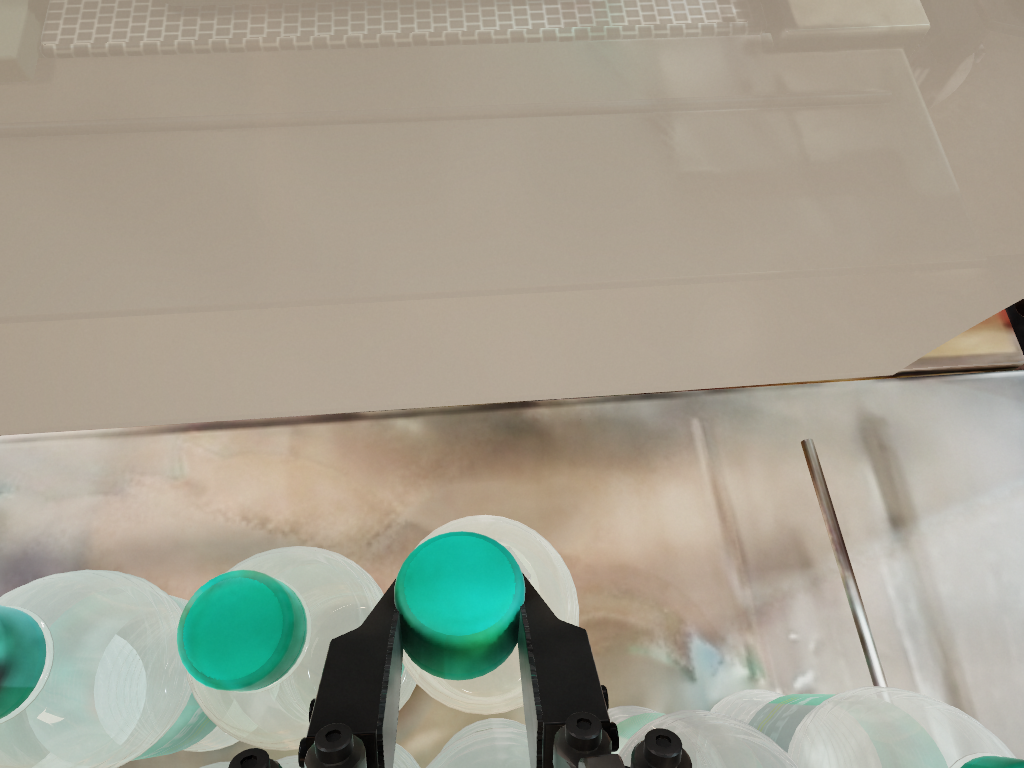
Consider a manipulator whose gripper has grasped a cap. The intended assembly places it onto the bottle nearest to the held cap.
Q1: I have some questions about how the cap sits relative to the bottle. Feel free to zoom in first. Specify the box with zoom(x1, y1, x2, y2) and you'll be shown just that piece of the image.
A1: zoom(280, 438, 610, 768)
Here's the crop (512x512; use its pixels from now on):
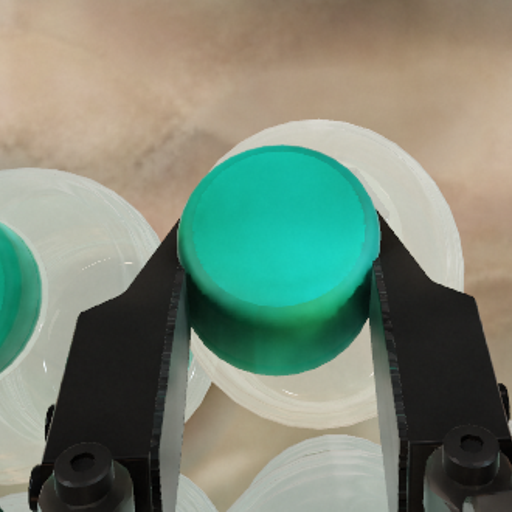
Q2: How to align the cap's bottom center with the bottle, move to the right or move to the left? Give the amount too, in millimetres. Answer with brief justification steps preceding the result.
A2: Bottom at (279, 281), bottle at (320, 230)
Gap along the axis ≈ 16.0 mm
Pushed straight on, it lands at (281, 290)
Its miss has a component of 36.9 px to the left
Scale that way ≈ 5.71 px/mm
Offset = 36.9 / 5.71 = 6.5 mm
Answer: right, 6.5 mm
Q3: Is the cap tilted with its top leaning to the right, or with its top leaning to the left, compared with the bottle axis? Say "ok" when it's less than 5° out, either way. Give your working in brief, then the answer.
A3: Bottom at (279, 281)
10 mm back along its center line: (279, 250)
If it were straight, that would be at (277, 275)
The difference has a component of 1.0 px to the right
At about 6.54 px/mm, that's 1.0 / 6.54 = 0.2 mm
Its top leans asin(0.2 / 10) = 1° that way, so its bottom points to the left
Answer: ok
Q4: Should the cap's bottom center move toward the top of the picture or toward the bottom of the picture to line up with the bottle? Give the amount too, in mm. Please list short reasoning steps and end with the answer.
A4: Bottom at (279, 281), bottle at (320, 230)
Gap along the axis ≈ 16.0 mm
Pushed straight on, it lands at (281, 290)
Its miss has a component of 59.9 px toward the bottom of the picture
Scale that way ≈ 5.93 px/mm
Offset = 59.9 / 5.93 = 10.1 mm
Answer: up, 10.1 mm
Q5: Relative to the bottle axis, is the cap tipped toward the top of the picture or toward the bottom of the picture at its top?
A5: up
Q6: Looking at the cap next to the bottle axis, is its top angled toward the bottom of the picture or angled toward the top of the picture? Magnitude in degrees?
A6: up, 22°
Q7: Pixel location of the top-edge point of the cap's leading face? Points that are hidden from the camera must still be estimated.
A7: (282, 196)
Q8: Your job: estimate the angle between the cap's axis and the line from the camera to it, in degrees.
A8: 27°
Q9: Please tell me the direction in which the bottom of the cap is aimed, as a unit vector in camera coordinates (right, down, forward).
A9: [-0.05, 0.71, 0.71]
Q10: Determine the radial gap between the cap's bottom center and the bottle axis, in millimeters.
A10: 12.0 mm
